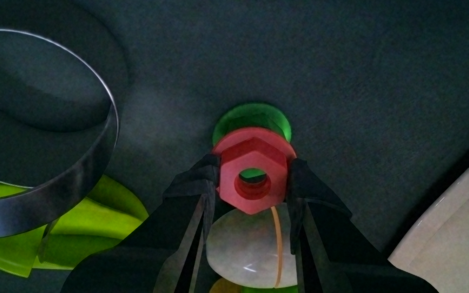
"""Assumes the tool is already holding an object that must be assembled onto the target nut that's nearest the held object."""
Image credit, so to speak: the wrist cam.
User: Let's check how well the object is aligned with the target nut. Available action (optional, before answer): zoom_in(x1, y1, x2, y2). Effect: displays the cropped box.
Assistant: zoom_in(160, 100, 310, 250)
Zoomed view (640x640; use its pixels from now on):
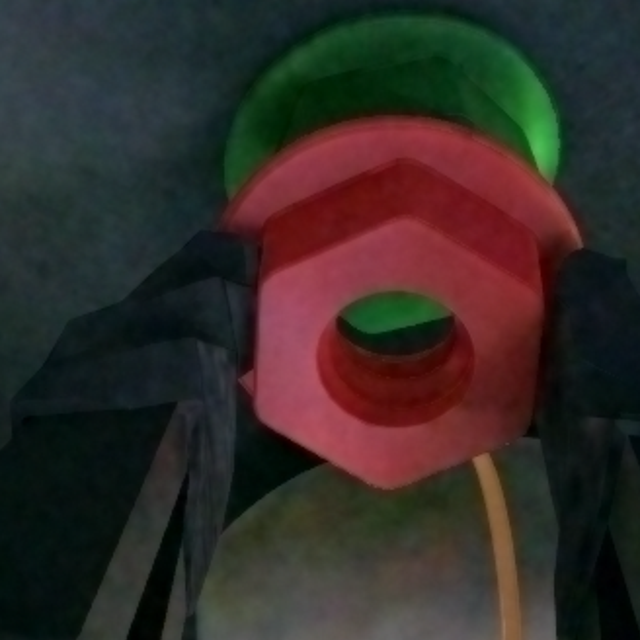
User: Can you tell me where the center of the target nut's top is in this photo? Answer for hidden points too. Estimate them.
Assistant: x=412, y=230
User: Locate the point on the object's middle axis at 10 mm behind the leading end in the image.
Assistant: x=396, y=341
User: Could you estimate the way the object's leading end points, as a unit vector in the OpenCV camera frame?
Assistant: [0.04, -0.43, 0.90]
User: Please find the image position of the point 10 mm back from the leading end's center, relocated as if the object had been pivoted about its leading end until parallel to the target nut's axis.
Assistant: x=413, y=358
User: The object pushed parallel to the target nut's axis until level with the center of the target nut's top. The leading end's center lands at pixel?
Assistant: x=381, y=225
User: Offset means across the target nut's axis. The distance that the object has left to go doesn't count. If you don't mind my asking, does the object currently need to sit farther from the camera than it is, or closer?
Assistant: farther
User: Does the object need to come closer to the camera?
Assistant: No.
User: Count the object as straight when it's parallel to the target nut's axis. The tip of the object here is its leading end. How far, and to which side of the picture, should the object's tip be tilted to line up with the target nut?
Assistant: 6° to the left
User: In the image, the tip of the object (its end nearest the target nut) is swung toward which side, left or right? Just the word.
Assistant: right
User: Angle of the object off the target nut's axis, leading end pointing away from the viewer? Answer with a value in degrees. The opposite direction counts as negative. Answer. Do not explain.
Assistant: 12
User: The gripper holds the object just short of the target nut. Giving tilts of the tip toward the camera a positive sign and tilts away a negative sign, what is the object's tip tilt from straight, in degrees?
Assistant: -12°
